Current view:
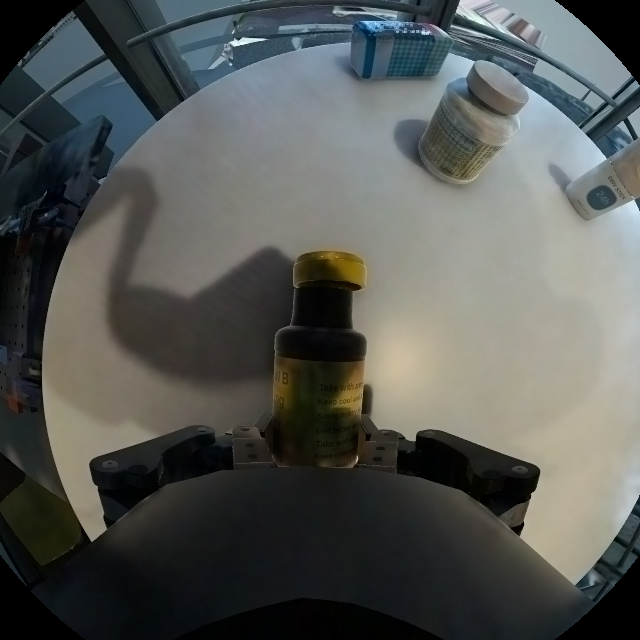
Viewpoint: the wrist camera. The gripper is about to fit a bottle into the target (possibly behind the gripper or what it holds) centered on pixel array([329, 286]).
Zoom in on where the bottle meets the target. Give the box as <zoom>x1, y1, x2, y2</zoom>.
<zoom>170, 200, 450, 480</zoom>
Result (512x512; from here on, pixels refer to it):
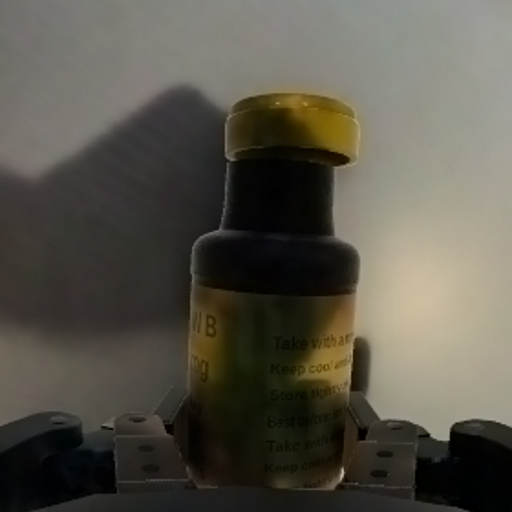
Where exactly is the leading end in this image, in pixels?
(281, 167)
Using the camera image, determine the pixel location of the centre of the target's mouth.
(291, 158)
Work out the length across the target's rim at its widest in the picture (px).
118 px
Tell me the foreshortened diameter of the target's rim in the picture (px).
22 px
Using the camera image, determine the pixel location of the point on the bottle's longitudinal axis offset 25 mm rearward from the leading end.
(276, 252)
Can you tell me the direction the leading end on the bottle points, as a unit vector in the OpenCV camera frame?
[0.06, -1.00, 0.04]
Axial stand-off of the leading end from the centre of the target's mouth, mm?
3.7 mm
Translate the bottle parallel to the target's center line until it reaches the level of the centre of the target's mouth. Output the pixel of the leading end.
(281, 155)
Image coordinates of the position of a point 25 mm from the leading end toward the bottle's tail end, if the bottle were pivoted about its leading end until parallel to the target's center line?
(278, 252)
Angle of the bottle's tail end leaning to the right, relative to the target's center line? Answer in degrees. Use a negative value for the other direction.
-1
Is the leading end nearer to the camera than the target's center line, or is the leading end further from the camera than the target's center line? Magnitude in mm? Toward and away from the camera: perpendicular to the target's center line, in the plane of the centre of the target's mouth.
Can't tell exactly from this view: probably between 8.0 mm nearer and 6.0 mm further. A closer look or another angle would help.
